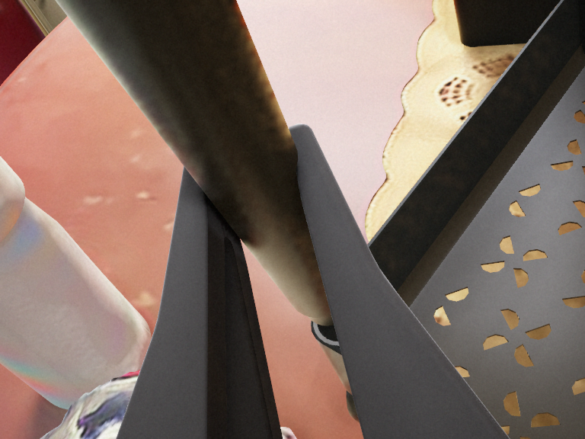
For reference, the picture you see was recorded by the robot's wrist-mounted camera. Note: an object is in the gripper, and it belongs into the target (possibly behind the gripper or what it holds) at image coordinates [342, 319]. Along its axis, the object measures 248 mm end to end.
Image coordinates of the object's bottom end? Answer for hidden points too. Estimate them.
(327, 302)
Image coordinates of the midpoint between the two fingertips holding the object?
(253, 150)
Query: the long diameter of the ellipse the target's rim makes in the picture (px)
49
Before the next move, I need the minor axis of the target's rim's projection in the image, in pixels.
41
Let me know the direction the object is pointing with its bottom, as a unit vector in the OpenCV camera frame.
[0.19, 0.36, 0.92]
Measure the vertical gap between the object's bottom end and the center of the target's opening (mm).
4.7
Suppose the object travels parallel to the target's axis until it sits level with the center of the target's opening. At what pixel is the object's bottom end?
(331, 311)
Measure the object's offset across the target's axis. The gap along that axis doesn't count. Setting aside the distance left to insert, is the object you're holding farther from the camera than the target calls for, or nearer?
Farther
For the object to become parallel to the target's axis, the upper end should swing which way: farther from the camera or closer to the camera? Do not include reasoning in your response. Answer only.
Farther
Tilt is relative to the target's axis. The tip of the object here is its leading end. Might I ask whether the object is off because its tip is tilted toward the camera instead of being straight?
No
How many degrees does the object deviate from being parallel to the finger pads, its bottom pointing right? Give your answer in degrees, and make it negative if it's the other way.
0.1
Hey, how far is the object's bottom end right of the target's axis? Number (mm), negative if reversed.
-1.9
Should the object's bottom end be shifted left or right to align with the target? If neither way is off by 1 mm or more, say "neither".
Right
